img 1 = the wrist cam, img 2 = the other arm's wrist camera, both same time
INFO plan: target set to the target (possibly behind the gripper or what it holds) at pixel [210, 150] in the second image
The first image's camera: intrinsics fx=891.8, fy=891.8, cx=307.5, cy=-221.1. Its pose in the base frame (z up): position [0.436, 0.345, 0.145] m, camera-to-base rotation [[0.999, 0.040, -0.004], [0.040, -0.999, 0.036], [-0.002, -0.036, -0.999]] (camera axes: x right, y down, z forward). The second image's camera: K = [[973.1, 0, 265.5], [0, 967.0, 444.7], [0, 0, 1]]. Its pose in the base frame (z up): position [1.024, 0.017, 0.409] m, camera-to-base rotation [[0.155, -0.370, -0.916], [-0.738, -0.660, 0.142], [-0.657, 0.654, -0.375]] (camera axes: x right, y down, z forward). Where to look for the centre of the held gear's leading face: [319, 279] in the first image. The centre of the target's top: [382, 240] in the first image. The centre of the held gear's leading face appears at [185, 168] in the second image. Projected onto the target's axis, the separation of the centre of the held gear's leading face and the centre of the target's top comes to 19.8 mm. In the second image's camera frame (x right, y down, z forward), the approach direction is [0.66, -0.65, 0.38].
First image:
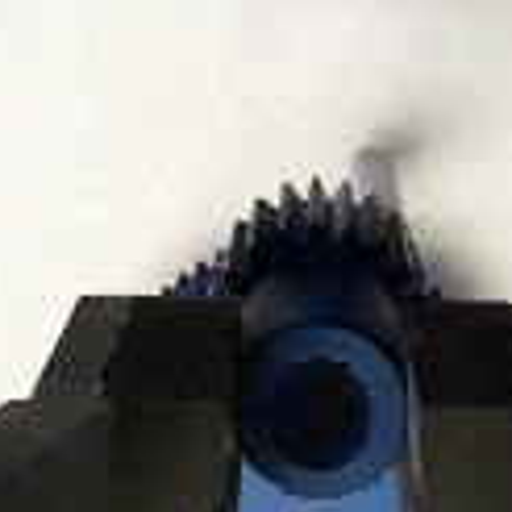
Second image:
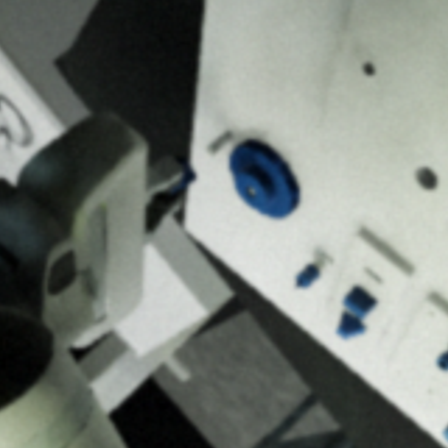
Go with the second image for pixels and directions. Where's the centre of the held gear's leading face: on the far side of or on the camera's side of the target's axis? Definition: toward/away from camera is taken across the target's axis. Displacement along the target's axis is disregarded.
Far side
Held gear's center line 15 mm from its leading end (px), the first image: [320, 368]
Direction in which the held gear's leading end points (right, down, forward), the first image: [0.01, 0.03, 1.00]
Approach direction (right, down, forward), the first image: [0.00, 0.04, 1.00]
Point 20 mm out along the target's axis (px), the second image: [191, 165]
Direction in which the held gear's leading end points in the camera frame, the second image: [0.65, -0.66, 0.37]
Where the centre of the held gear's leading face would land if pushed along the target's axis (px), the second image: [204, 154]
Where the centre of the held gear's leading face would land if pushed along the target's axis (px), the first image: [318, 198]
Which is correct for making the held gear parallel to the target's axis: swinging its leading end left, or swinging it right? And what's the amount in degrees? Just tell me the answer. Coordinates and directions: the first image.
0 degrees
